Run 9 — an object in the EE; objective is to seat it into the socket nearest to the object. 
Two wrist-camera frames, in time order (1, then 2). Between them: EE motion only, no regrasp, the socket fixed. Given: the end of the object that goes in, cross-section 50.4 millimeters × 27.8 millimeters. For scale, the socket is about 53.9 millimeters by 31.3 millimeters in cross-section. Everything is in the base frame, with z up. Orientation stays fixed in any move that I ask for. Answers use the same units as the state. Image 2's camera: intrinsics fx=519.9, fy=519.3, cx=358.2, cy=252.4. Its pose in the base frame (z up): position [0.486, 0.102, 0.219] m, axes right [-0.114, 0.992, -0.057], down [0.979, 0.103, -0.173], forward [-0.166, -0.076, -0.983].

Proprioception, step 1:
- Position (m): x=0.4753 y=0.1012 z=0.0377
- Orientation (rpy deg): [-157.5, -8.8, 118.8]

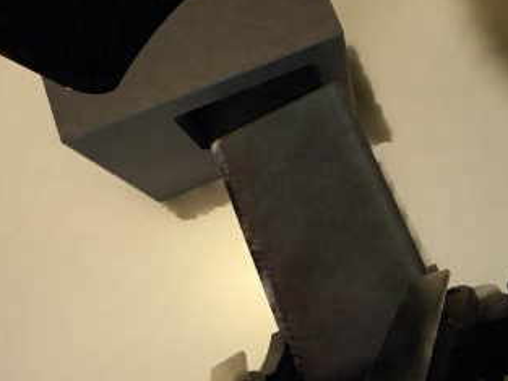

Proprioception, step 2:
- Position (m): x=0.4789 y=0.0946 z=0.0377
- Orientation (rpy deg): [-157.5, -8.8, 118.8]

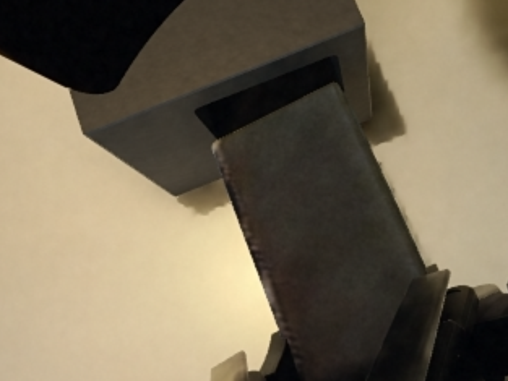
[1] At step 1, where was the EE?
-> x=0.4753 y=0.1012 z=0.0377
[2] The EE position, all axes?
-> x=0.4789 y=0.0946 z=0.0377
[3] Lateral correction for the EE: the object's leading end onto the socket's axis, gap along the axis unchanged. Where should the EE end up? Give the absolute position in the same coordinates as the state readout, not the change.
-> x=0.4789 y=0.0945 z=0.0374
